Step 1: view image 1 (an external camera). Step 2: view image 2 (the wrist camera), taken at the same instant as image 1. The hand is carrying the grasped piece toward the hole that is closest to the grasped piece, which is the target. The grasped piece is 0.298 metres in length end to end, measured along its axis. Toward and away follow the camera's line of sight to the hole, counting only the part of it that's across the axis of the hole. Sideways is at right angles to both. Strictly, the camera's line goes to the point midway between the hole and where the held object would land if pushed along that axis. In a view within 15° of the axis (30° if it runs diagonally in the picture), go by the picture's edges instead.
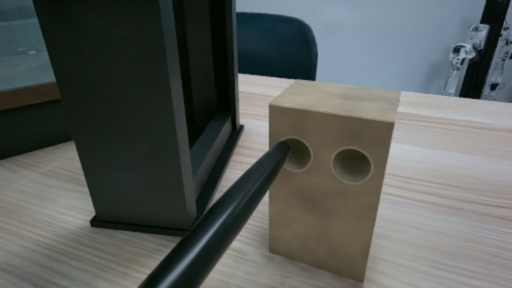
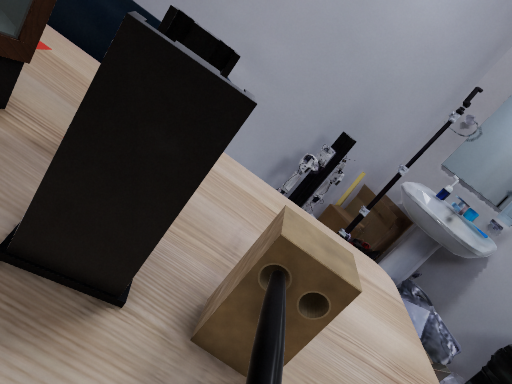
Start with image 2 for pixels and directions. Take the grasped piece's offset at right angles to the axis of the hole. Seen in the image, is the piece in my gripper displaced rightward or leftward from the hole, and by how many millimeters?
Rightward, 1.5 mm
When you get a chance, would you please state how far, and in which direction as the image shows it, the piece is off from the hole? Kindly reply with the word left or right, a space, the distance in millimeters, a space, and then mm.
right 1.5 mm
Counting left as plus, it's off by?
-1.5 mm
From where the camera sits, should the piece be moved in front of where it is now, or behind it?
behind
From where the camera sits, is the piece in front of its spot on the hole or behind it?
in front
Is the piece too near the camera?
Yes
